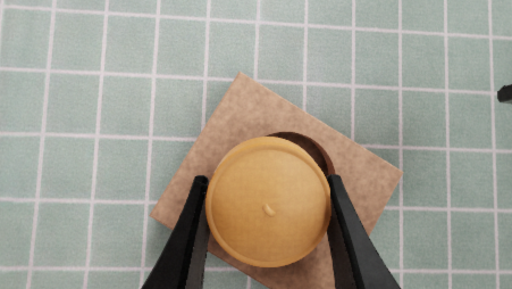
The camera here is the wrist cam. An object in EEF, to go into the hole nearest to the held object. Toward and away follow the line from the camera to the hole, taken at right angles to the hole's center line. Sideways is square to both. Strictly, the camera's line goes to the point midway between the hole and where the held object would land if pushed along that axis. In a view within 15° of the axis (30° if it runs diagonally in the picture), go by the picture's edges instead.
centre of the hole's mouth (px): (286, 183)
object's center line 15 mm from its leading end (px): (268, 204)
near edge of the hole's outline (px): (263, 136)
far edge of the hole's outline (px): (309, 230)
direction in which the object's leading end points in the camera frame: [0.00, -0.06, 1.00]
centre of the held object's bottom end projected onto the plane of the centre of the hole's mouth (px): (265, 185)

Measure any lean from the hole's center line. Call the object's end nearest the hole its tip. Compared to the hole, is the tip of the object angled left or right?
Right.

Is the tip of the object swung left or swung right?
It's swung right.

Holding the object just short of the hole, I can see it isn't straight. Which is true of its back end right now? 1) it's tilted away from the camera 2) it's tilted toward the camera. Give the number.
1
